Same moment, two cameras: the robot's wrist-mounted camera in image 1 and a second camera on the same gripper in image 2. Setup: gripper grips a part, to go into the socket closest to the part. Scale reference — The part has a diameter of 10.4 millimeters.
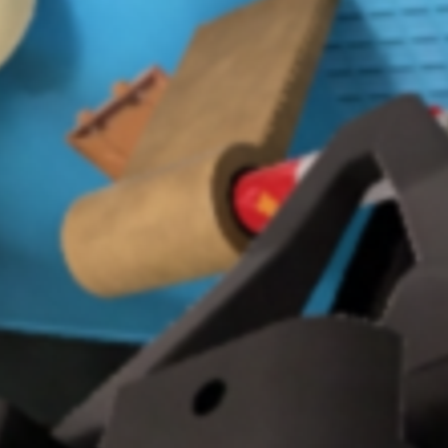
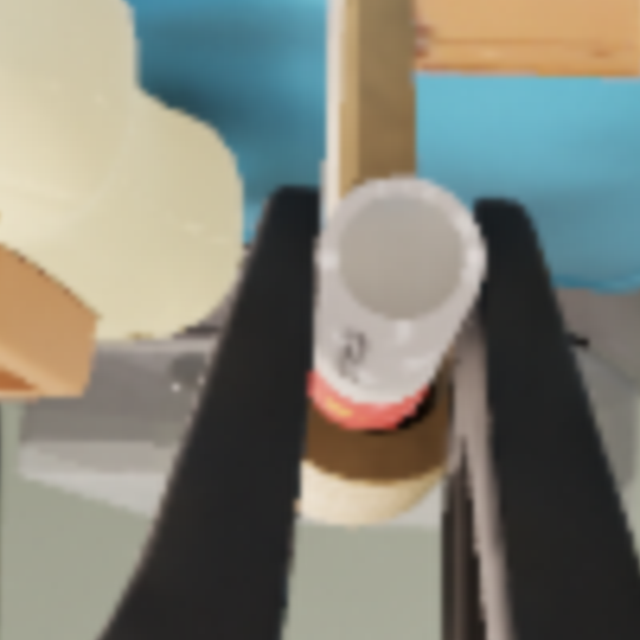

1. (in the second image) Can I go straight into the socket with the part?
Not yet. Move the part 0.14 cm toward the top of the picture. Then push it straight in.
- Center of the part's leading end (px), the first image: [249, 205]
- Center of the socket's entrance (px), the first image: [254, 202]
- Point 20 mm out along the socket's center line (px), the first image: [342, 177]
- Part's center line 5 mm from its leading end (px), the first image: [270, 199]
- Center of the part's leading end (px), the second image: [366, 369]
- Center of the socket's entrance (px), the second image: [378, 354]
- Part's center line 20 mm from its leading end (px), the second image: [379, 326]
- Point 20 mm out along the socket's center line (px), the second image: [394, 310]
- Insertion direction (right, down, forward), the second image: [-0.08, 0.27, 0.96]
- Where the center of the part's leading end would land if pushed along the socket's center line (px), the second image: [366, 370]
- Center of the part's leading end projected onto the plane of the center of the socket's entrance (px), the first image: [248, 205]
